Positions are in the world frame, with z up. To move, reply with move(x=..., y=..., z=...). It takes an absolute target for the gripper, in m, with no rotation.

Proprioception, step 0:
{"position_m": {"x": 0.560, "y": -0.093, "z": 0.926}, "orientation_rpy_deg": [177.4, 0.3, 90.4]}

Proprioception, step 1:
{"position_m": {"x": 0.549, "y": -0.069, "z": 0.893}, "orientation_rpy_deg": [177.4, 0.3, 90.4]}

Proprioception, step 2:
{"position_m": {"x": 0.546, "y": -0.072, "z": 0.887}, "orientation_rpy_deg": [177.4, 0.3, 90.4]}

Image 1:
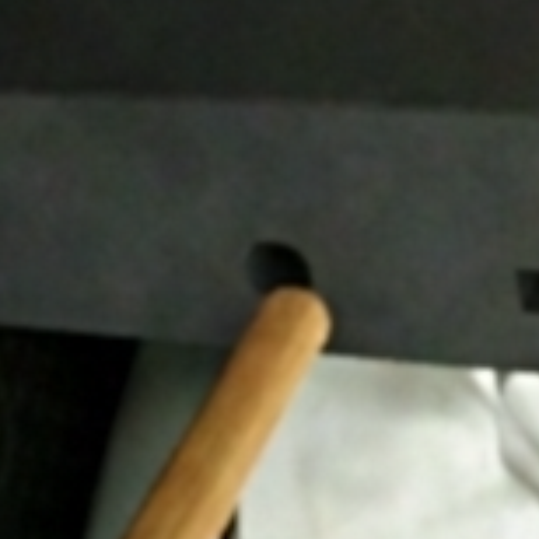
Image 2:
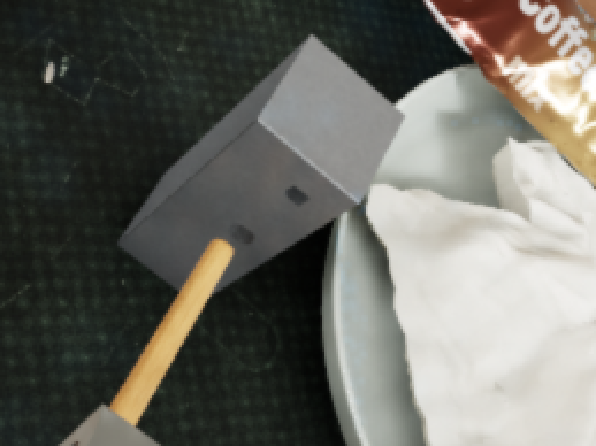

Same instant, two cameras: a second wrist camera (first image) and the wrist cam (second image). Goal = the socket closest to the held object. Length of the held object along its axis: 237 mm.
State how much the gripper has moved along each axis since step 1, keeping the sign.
{"x": -0.003, "y": -0.003, "z": -0.006}
